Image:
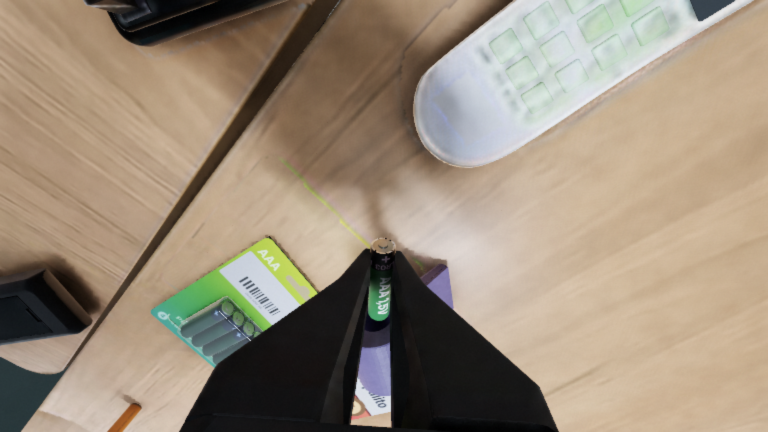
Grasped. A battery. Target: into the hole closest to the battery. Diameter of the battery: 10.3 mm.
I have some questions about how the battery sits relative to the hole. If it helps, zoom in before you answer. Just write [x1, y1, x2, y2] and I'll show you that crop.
[320, 240, 430, 350]
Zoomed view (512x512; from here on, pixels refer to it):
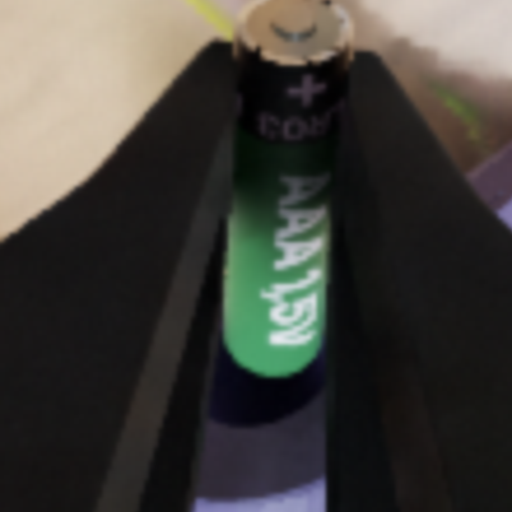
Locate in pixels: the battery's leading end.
(273, 335)
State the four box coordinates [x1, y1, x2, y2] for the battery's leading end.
[224, 294, 322, 379]
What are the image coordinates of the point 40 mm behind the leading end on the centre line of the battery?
(292, 55)
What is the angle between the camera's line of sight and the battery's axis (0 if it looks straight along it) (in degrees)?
35.0°
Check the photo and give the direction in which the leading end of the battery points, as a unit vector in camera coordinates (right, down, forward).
[-0.05, 0.81, 0.59]
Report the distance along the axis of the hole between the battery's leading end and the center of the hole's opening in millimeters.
6 mm
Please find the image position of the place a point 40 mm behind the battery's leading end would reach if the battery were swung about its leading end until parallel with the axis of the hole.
(182, 5)
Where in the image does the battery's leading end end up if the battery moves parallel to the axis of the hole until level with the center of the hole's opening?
(284, 375)
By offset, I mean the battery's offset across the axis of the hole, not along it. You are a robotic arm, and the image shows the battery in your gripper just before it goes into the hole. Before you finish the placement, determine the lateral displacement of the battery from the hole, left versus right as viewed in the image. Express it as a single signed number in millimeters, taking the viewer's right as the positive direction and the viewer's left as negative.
+2 mm
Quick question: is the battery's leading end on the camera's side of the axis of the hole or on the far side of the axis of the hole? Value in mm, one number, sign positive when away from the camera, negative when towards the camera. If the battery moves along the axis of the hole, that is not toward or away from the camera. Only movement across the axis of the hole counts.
-2
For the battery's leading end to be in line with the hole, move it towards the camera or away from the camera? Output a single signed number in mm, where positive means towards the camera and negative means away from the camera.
-2
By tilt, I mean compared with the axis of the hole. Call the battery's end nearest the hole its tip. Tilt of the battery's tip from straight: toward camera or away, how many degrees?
Away, 15.6°
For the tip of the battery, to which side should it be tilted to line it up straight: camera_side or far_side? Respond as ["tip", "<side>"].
["tip", "camera_side"]
